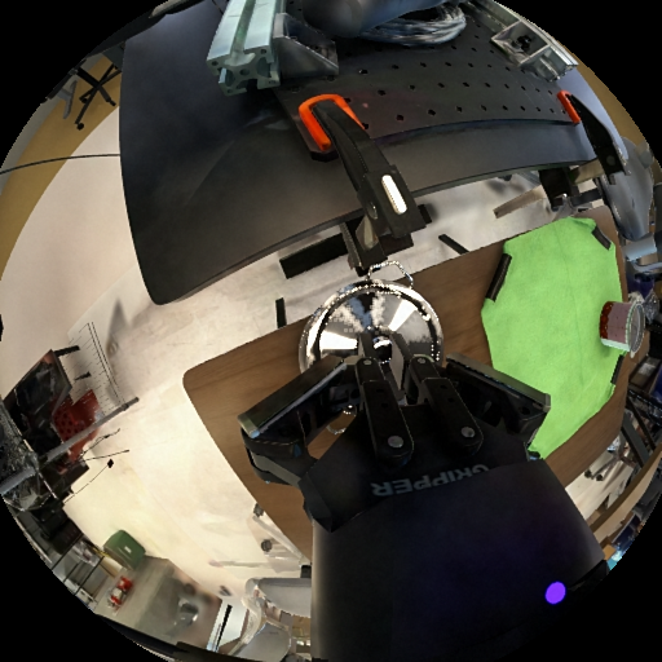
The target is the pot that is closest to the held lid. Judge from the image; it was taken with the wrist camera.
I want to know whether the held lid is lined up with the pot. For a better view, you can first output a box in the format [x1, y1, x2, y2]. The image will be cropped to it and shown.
[170, 180, 470, 480]
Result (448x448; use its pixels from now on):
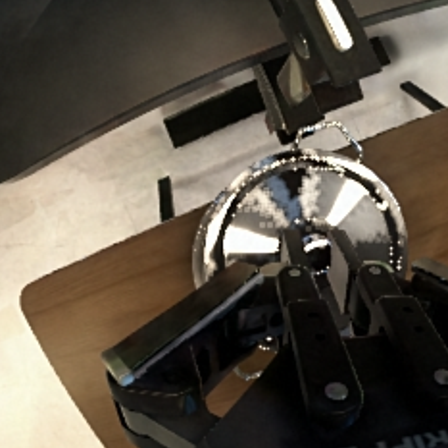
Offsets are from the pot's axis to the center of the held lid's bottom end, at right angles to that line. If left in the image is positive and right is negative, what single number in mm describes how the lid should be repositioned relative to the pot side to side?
+7.5 mm
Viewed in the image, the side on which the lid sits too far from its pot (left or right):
Right
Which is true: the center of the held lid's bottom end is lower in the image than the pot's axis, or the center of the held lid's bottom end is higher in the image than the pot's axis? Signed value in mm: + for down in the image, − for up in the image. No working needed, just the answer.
-7.6
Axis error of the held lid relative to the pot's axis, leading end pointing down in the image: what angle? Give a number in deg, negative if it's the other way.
11
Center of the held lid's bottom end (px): (310, 253)
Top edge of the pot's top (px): (293, 162)
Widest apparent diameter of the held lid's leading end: 206 px
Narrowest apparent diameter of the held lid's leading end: 200 px
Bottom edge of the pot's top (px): (288, 353)
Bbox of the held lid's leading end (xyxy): [205, 149, 406, 355]
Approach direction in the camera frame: [0.01, -0.15, 0.99]
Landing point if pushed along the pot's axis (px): (307, 248)
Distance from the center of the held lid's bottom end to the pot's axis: 10.7 mm
